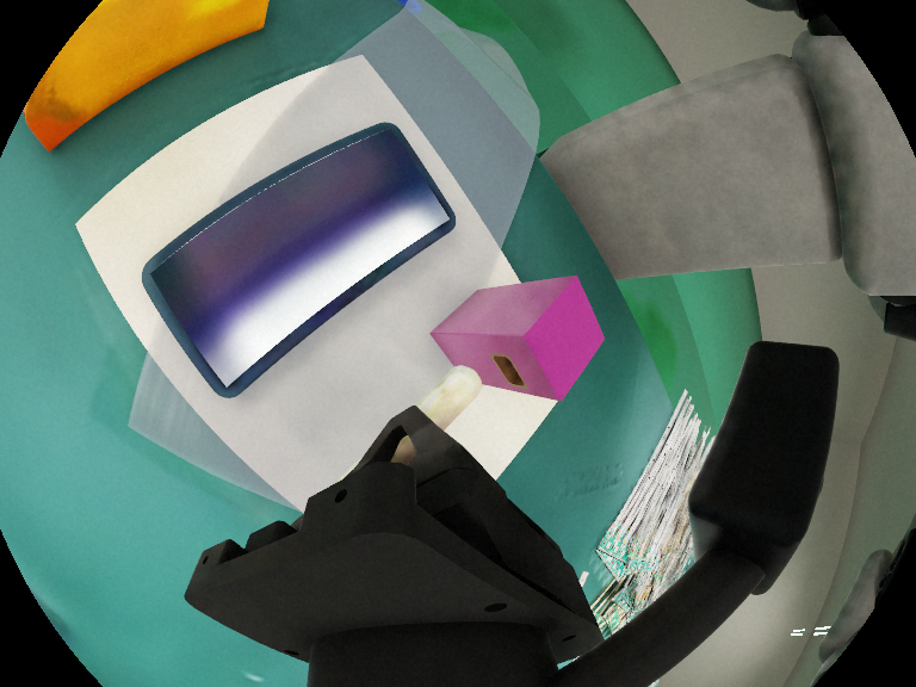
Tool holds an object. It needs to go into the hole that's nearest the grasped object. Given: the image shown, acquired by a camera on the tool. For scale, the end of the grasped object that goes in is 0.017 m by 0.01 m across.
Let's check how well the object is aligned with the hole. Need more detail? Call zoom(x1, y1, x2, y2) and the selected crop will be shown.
zoom(380, 290, 590, 500)
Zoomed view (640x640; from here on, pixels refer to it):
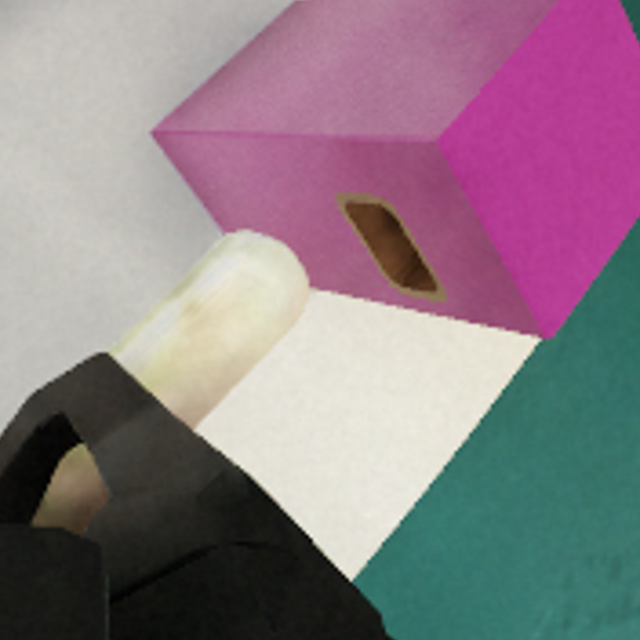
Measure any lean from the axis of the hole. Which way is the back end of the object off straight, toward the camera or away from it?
Away from the camera, by 4°.
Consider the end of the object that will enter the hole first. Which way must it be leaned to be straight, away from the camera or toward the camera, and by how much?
Away from the camera, 4°
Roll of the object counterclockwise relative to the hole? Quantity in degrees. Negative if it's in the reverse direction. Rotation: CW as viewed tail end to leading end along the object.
-7
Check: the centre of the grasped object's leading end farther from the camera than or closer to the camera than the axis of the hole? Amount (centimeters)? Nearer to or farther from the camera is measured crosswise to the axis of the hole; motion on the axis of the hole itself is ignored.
closer, 0.02 cm
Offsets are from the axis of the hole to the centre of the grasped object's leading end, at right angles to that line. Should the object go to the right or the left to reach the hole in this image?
The right
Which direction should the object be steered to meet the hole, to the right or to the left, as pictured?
It should be steered to the right.
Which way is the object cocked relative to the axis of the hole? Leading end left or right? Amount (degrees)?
right, 1°
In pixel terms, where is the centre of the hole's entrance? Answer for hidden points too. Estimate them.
(391, 247)
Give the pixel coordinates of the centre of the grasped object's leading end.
(286, 253)
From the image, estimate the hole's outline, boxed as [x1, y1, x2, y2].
[338, 200, 443, 295]
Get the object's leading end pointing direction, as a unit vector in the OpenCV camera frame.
[0.68, -0.65, 0.32]
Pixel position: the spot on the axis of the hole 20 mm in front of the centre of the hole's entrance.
(312, 336)
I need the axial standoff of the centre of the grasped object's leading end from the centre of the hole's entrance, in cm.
1.30 cm
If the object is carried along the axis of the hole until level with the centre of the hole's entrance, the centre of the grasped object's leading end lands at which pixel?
(338, 198)
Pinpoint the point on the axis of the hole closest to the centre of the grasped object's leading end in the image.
(340, 304)
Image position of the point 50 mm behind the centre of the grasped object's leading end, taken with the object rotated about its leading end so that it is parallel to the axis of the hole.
(58, 489)
